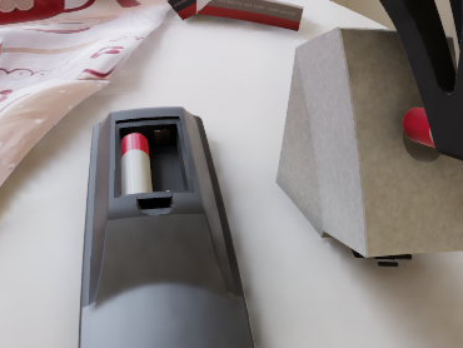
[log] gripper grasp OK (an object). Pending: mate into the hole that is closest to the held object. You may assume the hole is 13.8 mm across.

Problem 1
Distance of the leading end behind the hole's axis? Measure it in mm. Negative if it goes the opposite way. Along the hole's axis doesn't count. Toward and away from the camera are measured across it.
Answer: -3.2
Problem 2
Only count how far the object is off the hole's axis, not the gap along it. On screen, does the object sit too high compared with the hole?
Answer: Yes
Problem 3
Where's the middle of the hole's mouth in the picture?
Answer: (424, 139)
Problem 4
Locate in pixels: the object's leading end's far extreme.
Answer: (430, 125)
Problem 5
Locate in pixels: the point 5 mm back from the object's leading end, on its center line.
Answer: (425, 126)
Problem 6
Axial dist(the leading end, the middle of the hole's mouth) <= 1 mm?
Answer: Yes
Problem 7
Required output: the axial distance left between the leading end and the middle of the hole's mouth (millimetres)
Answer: 0.9 mm
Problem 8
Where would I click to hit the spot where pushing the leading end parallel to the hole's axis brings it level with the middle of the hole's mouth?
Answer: (413, 124)
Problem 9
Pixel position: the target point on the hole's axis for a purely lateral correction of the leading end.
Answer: (425, 139)
